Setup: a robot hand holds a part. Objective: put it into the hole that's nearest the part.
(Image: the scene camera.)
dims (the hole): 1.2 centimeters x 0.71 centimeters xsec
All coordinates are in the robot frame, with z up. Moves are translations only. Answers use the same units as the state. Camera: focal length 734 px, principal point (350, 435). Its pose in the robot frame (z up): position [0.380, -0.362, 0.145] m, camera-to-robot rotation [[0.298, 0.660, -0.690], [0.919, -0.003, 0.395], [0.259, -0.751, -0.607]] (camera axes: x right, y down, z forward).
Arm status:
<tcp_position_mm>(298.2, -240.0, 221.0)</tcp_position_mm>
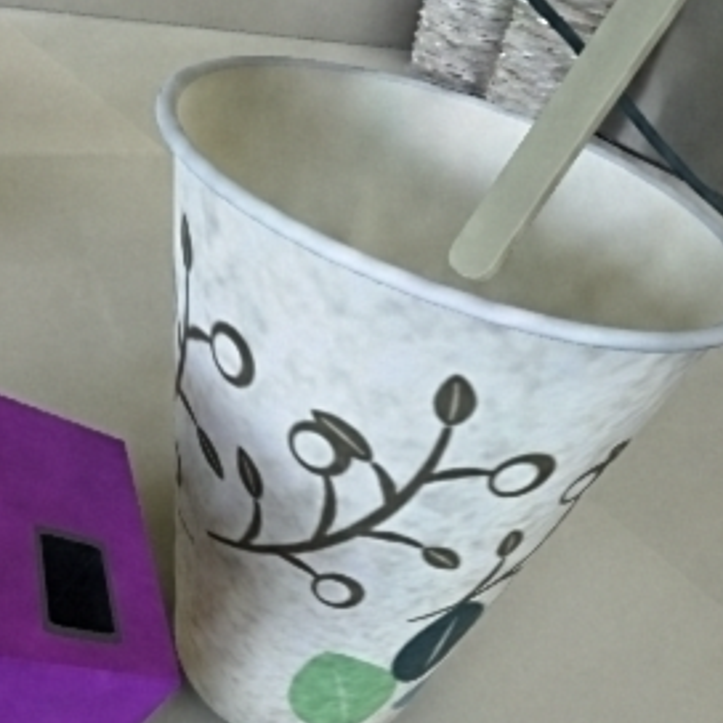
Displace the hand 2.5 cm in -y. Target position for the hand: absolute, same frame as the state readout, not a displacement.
(298.2, -265.0, 221.0)

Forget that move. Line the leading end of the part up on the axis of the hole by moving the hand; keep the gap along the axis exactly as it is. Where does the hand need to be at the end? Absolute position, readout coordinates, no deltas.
(297.9, -248.6, 225.7)
